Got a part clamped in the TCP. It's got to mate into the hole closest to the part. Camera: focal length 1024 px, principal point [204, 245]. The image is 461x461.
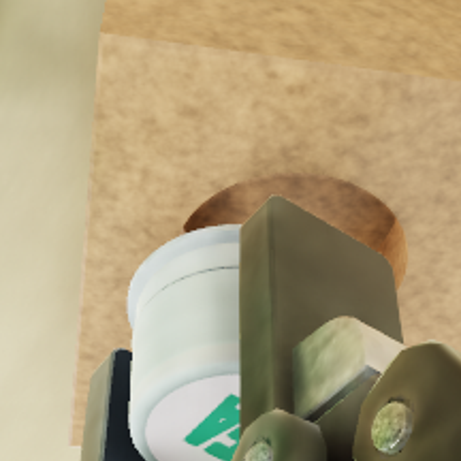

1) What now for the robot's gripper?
Shift the part 0.83 cm to the right and 0.70 cm away from the viewer. Then slide it straight in.
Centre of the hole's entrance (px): [290, 263]
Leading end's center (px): [238, 305]
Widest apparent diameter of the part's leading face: 221 px
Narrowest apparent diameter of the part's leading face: 151 px
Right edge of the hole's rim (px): [408, 261]
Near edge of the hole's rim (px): [290, 172]
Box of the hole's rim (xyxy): [174, 172, 408, 340]
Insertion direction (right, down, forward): [0.03, -0.68, 0.73]
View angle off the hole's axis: 44°
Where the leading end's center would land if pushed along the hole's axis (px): [238, 232]
